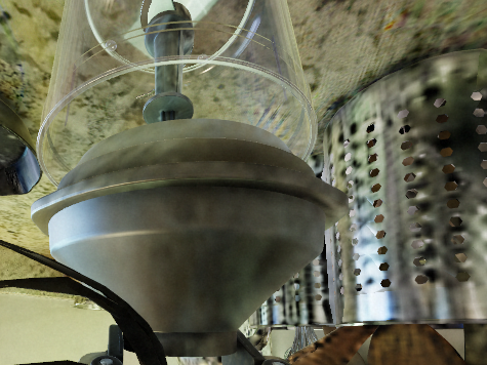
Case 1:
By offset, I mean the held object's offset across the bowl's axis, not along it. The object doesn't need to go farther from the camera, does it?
Yes, it does.
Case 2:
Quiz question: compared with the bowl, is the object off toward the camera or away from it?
Toward it
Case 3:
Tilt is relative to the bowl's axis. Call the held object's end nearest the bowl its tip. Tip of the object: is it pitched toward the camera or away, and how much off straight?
Toward, 5°
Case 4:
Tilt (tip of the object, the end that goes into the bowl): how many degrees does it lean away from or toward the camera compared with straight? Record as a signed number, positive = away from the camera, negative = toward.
-5°
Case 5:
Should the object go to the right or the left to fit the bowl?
It should go to the left.
